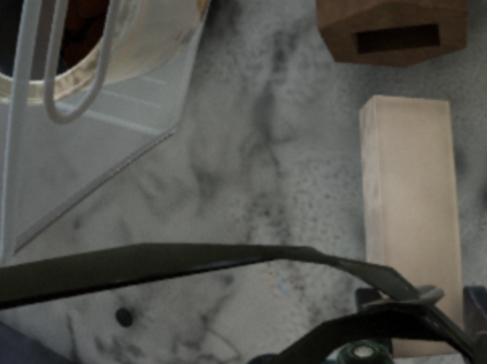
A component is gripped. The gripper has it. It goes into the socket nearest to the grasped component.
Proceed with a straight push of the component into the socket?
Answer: No. Twist the component 26° counterclockwise, as seen from its tail end. Move the component 0.0030 m towards the camera. Then guide it straight in.
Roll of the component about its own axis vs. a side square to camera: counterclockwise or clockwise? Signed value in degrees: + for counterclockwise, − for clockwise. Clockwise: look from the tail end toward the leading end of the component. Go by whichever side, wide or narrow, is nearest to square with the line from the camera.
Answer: -23
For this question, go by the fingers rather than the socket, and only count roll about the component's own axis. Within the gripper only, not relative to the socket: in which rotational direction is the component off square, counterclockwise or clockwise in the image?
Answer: Clockwise
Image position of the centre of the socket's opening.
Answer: (396, 39)
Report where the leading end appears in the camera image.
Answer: (403, 105)
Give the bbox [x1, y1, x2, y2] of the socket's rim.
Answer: [349, 23, 440, 54]
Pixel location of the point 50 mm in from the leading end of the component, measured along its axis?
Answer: (413, 267)
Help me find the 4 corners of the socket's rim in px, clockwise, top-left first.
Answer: (349, 33), (439, 23), (440, 45), (358, 54)
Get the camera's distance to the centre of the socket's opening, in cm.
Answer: 18.6 cm
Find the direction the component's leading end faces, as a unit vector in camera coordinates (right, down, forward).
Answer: [-0.04, -1.00, 0.04]
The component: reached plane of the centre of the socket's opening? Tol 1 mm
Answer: no
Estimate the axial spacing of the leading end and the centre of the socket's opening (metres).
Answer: 0.0213 m
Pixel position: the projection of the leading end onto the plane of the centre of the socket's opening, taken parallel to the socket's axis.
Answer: (396, 43)
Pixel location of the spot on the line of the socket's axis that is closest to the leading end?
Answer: (403, 102)
